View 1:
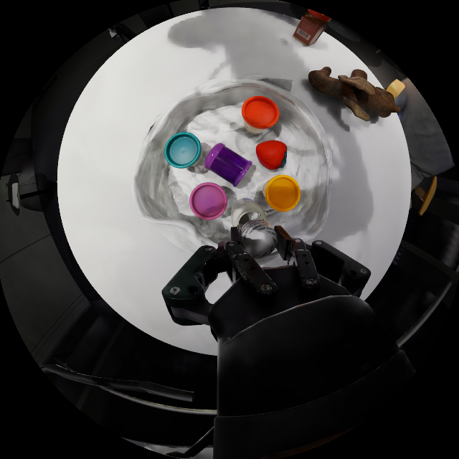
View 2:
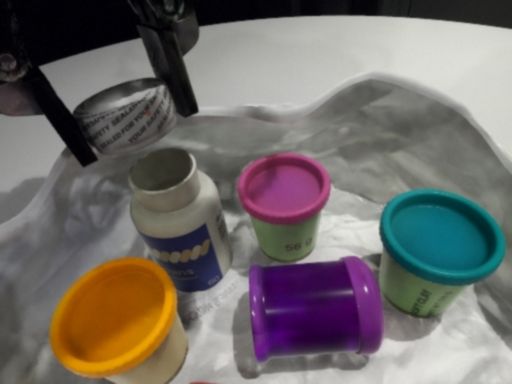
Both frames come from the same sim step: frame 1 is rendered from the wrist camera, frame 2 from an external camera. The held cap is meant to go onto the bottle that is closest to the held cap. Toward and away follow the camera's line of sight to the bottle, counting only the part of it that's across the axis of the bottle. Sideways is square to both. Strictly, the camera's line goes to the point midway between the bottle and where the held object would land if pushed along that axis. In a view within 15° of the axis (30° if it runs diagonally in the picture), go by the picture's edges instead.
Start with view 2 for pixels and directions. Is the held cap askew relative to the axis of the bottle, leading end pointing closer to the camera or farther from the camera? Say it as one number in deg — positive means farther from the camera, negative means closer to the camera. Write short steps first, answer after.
If it were straight, the held cap would be seen about 60° from end-on
It's seen about 69° from end-on
Its tail end leans 69 - 60 = 9° farther from the camera, so its leading end points closer to the camera
Answer: -9
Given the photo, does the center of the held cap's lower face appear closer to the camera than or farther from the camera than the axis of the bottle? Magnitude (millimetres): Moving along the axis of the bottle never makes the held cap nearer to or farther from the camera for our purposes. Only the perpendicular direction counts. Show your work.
View 2: leading end at (137, 132), bottle at (161, 168)
View 1: leading end at (255, 234), bottle at (251, 224)
Let g be the gap along the axis, d the offset away from view 2's camera, and s the offset to the right in view 2
s ≈ -4.0 mm
In view 2 it looks 18.7 mm out along the axis: 0.8 g + 0.6 d + 0.01 s = 18.7
In view 1 it looks 0.1 mm across the axis (right is positive): -0.59 d - 0.81 s = 0.1
Solving: g = 19.4 mm, d = 5.3 mm
Answer: 5.3 mm farther
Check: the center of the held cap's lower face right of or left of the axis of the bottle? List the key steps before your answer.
Leading end at (137, 132), bottle at (161, 168)
Gap along the axis ≈ 19.3 mm
Pushed straight on, it lands at (151, 165)
Its miss has a component of 8.4 px left
Scale that way ≈ 2.13 px/mm
Offset = 8.4 / 2.13 = 3.9 mm
Answer: left
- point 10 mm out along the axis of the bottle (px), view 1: (252, 226)
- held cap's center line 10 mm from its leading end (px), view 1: (257, 239)
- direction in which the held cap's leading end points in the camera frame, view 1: [-0.03, -0.45, 0.89]
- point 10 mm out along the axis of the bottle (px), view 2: (155, 152)
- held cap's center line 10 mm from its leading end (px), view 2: (127, 112)
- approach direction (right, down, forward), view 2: [0.10, 0.70, 0.70]
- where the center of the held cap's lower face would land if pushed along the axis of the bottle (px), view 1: (253, 229)
